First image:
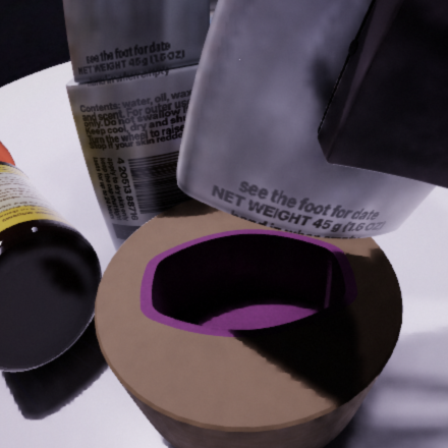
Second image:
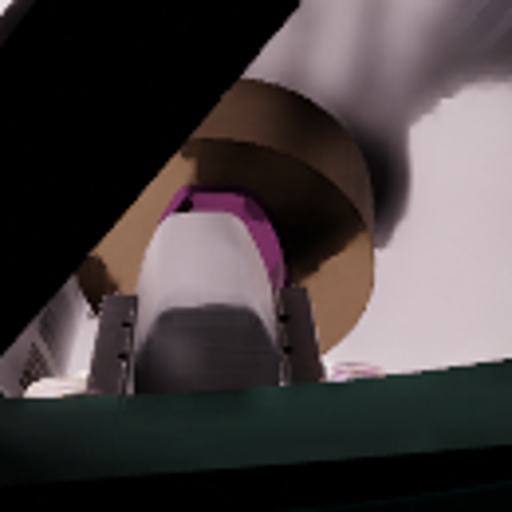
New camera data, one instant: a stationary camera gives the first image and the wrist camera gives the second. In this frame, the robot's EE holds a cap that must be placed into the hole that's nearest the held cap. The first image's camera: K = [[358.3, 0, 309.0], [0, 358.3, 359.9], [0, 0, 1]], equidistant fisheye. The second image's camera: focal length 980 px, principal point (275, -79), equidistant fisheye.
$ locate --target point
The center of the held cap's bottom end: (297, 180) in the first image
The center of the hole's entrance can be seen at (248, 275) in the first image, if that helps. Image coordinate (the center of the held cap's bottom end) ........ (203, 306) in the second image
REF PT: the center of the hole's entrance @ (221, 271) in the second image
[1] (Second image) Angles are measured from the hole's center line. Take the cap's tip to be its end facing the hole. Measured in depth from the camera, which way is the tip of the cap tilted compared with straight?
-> Away from the camera

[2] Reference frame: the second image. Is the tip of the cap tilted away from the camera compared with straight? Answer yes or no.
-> yes

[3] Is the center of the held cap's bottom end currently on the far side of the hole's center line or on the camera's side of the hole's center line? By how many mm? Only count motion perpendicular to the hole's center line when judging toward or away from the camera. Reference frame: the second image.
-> camera's side, 9.4 mm

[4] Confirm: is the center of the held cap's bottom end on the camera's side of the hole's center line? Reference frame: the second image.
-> yes

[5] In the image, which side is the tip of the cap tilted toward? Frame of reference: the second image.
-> Left

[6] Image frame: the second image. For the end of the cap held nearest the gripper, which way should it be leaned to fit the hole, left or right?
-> left
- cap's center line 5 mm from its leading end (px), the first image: (306, 161)
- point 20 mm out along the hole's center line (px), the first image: (247, 209)
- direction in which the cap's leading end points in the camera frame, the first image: [-0.37, 0.37, 0.85]
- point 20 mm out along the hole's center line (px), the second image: (212, 321)
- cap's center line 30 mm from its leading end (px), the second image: (208, 371)
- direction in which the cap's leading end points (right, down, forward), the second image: [-0.10, -0.06, 0.99]
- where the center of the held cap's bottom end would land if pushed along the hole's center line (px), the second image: (216, 240)
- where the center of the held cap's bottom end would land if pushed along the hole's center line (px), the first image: (286, 270)

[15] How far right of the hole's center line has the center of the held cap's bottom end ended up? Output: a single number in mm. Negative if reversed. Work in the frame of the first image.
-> 9.4
